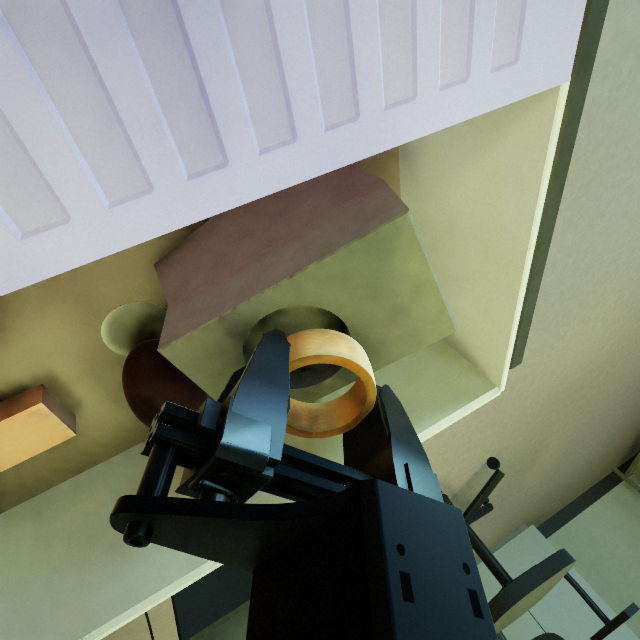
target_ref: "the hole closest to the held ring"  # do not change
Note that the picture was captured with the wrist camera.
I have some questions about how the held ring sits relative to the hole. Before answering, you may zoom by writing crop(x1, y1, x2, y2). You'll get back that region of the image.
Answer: crop(170, 210, 420, 460)
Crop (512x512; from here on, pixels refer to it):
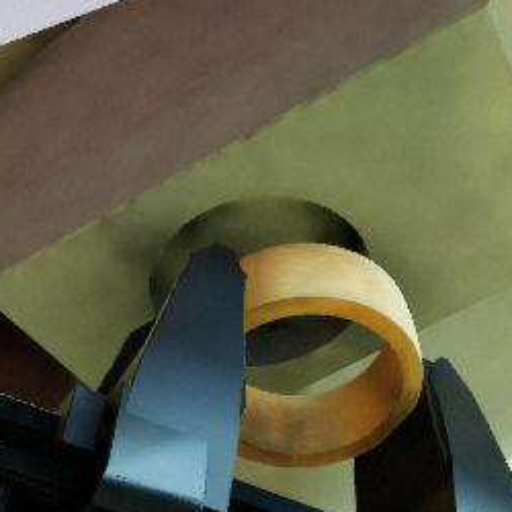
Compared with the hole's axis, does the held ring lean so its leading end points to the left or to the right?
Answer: right
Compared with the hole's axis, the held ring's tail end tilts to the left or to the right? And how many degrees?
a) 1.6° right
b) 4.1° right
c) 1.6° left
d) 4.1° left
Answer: d
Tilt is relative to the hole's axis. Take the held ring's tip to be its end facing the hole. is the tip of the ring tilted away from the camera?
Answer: yes
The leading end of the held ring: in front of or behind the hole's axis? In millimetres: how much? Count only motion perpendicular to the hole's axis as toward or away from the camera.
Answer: 5.7 mm behind
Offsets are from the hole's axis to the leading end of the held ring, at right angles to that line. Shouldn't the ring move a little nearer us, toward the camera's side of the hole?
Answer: Yes
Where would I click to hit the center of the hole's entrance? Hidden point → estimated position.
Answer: (262, 287)
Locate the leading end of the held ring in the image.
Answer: (300, 331)
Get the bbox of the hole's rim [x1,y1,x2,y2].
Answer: [148, 195, 371, 366]
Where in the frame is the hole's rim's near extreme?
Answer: (243, 198)
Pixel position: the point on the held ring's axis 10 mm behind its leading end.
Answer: (304, 369)
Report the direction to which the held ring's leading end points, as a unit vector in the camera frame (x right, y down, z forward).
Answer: [-0.08, -0.55, 0.83]
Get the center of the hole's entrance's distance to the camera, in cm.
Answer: 15.3 cm
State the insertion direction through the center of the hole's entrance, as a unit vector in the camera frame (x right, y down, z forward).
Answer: [-0.16, -0.60, 0.79]
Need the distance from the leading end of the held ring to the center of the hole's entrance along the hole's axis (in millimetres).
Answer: 7.5
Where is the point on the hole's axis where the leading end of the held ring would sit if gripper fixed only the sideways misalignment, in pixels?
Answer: (267, 315)
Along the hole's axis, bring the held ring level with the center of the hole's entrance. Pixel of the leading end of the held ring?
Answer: (294, 304)
